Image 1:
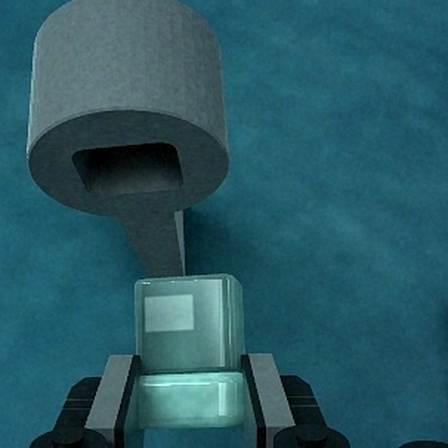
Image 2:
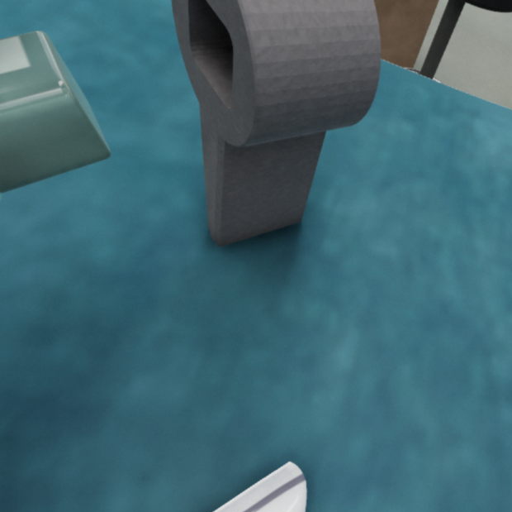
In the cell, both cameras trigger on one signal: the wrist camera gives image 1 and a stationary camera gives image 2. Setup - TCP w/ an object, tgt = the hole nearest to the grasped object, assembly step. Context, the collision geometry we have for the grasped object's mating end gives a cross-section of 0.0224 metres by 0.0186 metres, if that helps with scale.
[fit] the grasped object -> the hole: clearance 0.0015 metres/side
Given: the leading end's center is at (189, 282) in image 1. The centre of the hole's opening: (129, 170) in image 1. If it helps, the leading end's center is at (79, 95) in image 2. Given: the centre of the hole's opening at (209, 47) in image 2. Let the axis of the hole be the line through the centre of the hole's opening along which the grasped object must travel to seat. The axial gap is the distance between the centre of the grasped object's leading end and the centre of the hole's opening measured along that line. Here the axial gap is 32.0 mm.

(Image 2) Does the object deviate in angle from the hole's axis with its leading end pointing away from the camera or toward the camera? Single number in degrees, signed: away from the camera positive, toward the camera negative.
-10
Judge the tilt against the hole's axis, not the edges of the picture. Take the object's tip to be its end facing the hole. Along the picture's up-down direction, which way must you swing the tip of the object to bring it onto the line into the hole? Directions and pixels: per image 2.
Downward
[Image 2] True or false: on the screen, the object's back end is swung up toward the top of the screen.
False
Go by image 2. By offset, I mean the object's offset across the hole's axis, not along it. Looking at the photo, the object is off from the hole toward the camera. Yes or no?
Yes
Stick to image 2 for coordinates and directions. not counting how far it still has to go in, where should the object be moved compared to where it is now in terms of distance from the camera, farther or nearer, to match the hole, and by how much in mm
farther, 12 mm
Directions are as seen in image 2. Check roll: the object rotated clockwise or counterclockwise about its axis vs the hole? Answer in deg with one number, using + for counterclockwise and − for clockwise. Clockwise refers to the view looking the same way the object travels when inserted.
5
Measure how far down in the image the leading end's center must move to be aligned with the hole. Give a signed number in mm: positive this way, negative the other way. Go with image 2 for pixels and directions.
-7
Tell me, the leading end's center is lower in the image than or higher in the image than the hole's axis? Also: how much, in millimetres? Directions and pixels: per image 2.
7 mm lower
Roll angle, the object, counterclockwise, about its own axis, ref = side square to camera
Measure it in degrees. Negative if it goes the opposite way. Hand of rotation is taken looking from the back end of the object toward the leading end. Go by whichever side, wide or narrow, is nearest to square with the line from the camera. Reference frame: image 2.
-33
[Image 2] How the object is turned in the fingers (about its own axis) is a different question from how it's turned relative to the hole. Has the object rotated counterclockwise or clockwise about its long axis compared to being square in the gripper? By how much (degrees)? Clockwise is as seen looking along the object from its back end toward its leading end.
11 degrees counterclockwise
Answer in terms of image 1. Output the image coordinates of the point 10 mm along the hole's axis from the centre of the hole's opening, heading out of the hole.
(129, 205)
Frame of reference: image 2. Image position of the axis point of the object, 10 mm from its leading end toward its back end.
(23, 110)
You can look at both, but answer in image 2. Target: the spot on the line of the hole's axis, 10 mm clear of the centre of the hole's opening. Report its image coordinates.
(167, 50)
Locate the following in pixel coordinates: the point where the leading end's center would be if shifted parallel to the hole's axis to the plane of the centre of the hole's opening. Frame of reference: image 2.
(234, 78)
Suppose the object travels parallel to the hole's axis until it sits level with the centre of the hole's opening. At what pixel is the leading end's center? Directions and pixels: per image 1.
(184, 163)
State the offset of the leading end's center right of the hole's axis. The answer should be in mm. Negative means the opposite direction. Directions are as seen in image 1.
14
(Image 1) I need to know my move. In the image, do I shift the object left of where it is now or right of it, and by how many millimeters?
Left of it, 14 mm
